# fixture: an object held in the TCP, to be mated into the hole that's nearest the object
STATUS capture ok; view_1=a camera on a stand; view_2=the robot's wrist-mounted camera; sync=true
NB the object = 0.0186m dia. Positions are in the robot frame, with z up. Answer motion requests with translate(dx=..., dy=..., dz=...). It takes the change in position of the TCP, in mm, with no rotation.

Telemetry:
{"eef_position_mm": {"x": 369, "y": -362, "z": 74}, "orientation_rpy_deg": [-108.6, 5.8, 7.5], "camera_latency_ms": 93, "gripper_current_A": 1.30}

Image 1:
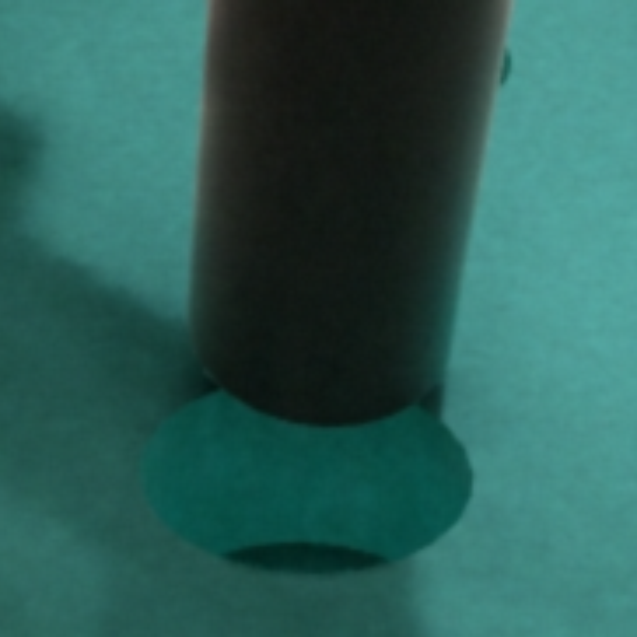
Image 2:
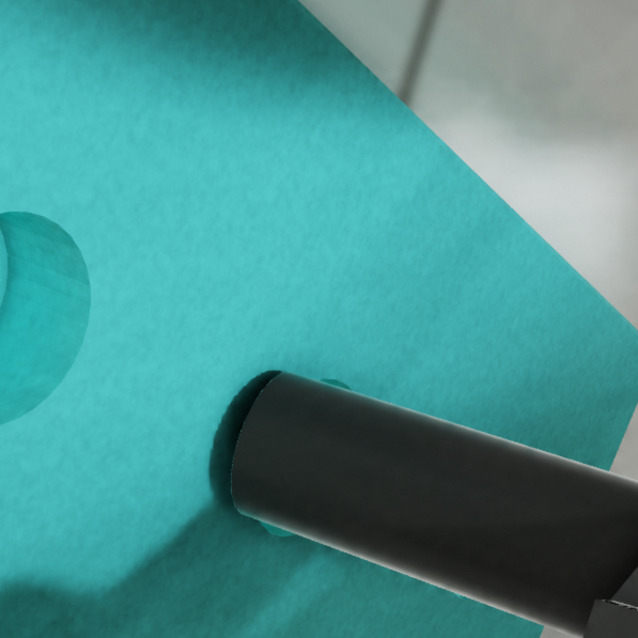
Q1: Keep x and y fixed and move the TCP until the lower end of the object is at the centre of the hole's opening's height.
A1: translate(dx=0, dy=0, dz=-3)

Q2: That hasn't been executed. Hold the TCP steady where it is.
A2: translate(dx=0, dy=0, dz=0)

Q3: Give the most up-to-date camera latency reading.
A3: 93 ms
